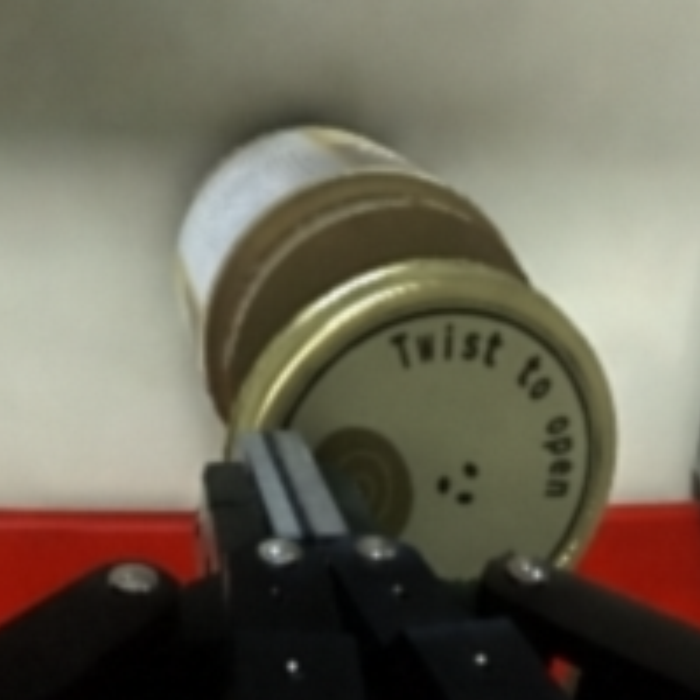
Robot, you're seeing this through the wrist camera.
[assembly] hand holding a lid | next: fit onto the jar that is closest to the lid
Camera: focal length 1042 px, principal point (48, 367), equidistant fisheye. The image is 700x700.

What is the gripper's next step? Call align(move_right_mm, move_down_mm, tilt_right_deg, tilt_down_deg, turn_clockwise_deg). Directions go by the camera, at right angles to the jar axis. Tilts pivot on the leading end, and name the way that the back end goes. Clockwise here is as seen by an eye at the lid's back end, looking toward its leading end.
align(1.9, -7.0, -1, 5, 0)
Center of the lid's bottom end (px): (422, 463)
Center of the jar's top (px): (394, 369)
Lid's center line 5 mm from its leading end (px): (431, 473)
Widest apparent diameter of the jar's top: 329 px
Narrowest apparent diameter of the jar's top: 294 px
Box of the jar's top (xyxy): [230, 205, 544, 516]
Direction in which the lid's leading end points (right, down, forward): [0.01, -0.27, 0.96]
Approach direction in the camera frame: [0.02, -0.36, 0.93]
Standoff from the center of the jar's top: 27.4 mm
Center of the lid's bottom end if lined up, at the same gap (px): (438, 426)
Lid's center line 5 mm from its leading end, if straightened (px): (431, 475)
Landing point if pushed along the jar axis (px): (381, 402)
